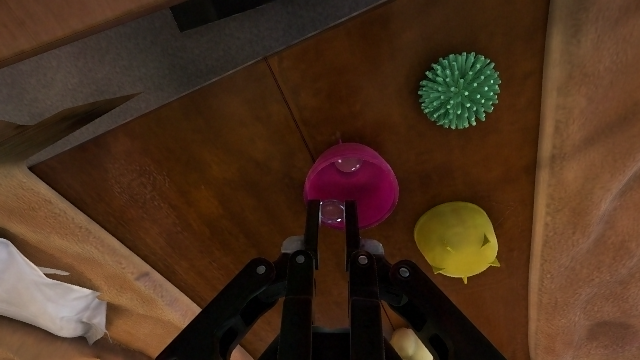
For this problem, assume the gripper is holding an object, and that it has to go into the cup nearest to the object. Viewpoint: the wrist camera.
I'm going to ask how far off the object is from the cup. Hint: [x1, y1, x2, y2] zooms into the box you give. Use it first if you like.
[200, 60, 410, 270]
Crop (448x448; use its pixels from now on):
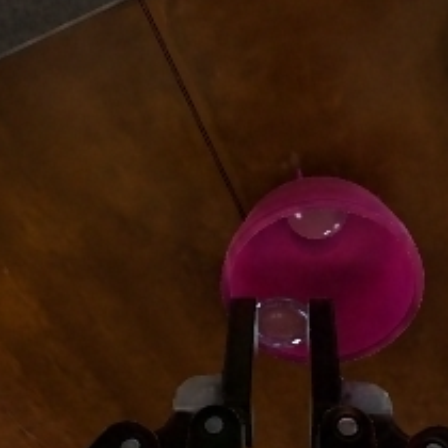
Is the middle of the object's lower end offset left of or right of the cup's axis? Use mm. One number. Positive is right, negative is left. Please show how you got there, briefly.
Leading end at (280, 315), cup at (321, 292)
Gap along the axis ≈ 2.1 mm
Pushed straight in, it lands at (280, 311)
Its miss has a component of 41.3 px left
Scale that way ≈ 3.4 px/mm
Offset = 41.3 / 3.4 = 12.1 mm
Final answer: -12.1
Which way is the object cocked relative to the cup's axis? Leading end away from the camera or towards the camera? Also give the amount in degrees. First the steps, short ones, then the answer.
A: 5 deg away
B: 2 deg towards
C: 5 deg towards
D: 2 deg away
Leading end at (280, 315)
10 mm back along its center line: (280, 340)
If it were straight, that would be at (280, 338)
The difference has a component of 2.5 px away from the camera
At about 2.71 px/mm, that's 2.5 / 2.71 = 0.9 mm
Its tail end leans asin(0.9 / 10) = 5° that way, so its leading end points towards the camera
Final answer: C
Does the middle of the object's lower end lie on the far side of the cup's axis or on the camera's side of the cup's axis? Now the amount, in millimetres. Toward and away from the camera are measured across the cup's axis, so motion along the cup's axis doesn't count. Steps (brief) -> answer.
Leading end at (280, 315), cup at (321, 292)
Gap along the axis ≈ 2.1 mm
Pushed straight in, it lands at (280, 311)
Its miss has a component of 18.0 px away from the camera
Scale that way ≈ 2.7 px/mm
Offset = 18.0 / 2.7 = 6.7 mm
Final answer: far side, 6.7 mm
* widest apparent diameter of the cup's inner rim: 187 px
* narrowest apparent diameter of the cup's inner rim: 150 px
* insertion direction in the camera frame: [0.04, -0.54, 0.84]
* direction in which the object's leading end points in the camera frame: [0.03, -0.62, 0.78]
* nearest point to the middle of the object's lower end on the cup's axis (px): (321, 296)
